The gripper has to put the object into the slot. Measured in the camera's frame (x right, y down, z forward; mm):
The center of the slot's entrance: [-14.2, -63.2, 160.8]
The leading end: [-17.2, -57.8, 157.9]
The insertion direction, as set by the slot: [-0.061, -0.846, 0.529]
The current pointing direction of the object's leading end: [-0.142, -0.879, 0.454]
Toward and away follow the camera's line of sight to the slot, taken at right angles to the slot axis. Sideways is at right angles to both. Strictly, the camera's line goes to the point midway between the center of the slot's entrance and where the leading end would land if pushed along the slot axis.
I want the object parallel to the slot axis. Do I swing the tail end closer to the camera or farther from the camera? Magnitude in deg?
4 deg closer
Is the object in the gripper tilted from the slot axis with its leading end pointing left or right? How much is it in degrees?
5 deg left
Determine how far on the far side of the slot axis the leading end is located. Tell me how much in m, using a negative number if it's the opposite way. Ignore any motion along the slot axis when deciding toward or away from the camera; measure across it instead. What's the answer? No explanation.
0.0006
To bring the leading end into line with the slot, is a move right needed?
yes
